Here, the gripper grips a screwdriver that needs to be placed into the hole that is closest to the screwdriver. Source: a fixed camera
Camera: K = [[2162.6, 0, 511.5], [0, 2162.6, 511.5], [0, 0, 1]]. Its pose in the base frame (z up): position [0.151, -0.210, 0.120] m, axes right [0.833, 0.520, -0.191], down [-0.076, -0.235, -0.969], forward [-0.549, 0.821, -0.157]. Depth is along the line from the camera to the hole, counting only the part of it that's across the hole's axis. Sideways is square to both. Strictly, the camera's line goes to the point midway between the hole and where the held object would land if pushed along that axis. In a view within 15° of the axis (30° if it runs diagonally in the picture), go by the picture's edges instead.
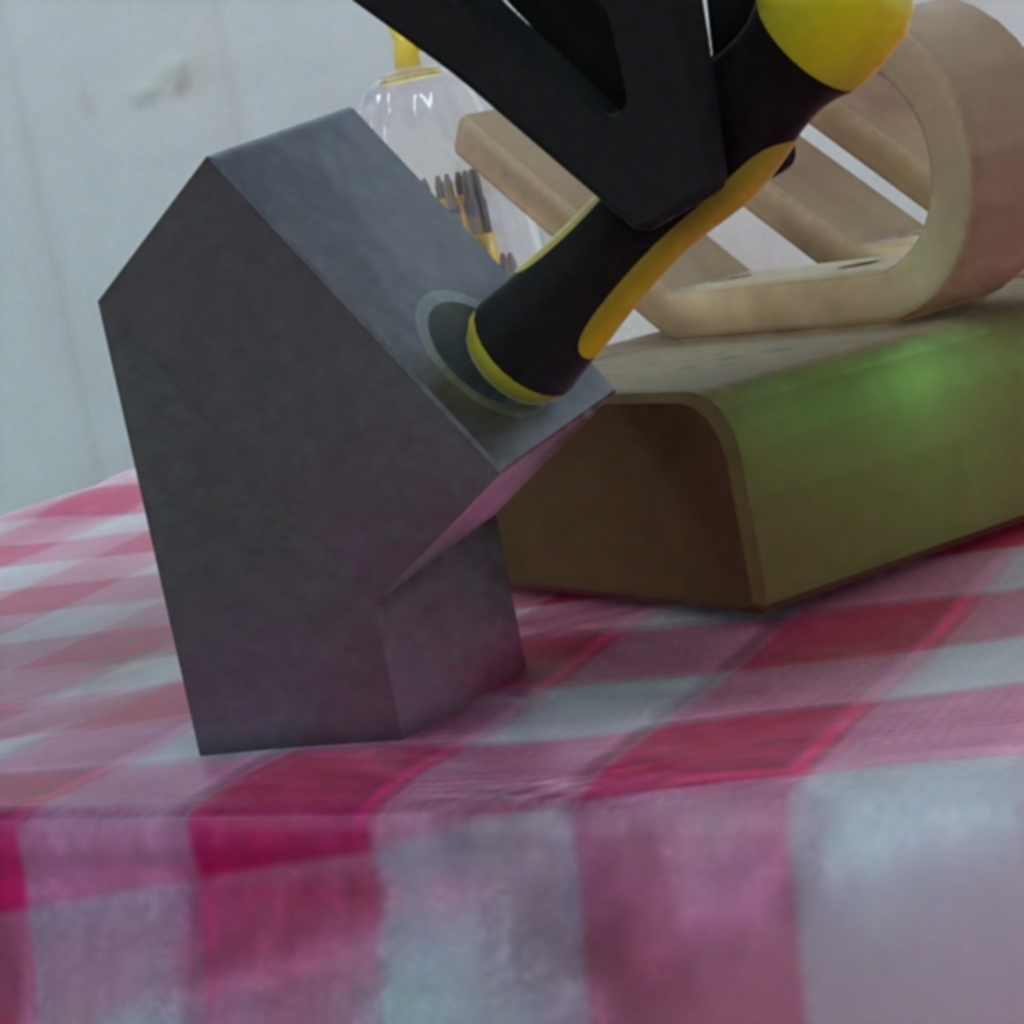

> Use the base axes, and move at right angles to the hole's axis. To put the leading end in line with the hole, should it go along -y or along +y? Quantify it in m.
-y, 0.002 m

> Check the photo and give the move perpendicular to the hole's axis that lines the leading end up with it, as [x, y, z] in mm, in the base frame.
[-2.0, -1.7, 3.1]

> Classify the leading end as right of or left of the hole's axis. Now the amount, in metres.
right, 0.004 m

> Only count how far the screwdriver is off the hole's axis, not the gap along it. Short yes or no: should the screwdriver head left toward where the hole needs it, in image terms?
Yes

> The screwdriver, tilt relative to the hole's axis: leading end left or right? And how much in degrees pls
0°

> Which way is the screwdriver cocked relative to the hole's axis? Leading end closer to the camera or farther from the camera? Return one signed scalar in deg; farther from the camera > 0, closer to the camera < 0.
3

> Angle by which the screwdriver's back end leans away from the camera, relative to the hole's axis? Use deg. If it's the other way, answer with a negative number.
-3

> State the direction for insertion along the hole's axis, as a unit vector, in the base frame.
[-0.84, 0.00, -0.55]

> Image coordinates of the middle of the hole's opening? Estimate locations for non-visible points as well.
(482, 352)

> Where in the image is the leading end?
(505, 367)

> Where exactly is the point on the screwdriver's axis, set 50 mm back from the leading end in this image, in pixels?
(717, 139)

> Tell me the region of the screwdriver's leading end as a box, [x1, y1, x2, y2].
[460, 325, 549, 411]

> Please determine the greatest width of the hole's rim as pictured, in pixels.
135 px

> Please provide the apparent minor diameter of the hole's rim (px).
68 px

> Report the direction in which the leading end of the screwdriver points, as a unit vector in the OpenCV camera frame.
[-0.57, 0.57, 0.59]

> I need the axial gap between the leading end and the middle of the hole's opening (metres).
0.000 m

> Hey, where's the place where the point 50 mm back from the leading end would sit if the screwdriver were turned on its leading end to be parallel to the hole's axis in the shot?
(724, 133)

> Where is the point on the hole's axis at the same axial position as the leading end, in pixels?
(484, 351)

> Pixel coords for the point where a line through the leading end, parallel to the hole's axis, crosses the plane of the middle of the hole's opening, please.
(504, 369)
